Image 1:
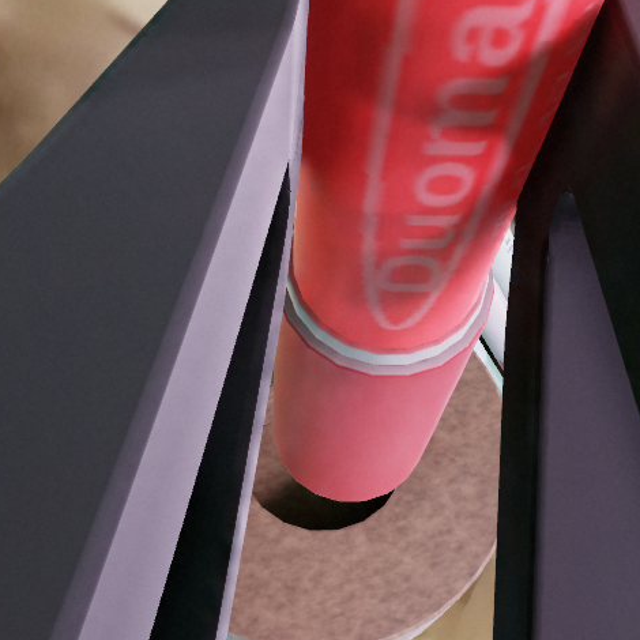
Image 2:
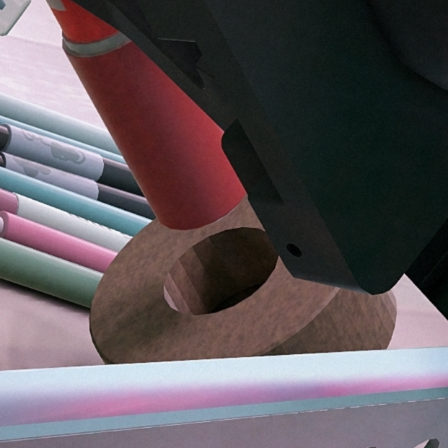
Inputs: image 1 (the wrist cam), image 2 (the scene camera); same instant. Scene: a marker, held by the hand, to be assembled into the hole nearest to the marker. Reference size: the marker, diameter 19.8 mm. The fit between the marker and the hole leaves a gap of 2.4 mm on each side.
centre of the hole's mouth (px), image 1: [322, 447]
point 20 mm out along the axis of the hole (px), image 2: [180, 196]
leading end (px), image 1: [349, 429]
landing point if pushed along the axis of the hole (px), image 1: [339, 467]
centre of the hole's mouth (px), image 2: [220, 270]
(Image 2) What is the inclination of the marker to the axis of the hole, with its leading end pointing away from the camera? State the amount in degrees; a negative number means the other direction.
0.5
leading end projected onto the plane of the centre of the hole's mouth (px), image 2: [239, 262]
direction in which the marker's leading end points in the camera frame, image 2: [0.40, 0.74, 0.54]
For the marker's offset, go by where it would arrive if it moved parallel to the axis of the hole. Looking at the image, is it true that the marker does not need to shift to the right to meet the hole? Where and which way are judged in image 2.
Yes
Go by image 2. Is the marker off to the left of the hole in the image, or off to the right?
It's off to the right.
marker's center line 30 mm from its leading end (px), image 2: [141, 79]
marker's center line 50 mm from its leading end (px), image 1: [394, 238]
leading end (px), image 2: [204, 198]
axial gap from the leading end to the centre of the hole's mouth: 17.3 mm
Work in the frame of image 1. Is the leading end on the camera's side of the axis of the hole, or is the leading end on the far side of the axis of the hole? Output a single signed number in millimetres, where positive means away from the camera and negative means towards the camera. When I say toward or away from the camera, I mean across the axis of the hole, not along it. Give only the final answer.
-2.5
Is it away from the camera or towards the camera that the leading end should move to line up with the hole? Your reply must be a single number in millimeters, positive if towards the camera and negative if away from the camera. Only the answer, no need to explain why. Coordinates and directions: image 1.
-2.5
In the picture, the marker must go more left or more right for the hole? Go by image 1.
More left
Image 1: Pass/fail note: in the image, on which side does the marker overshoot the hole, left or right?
Right
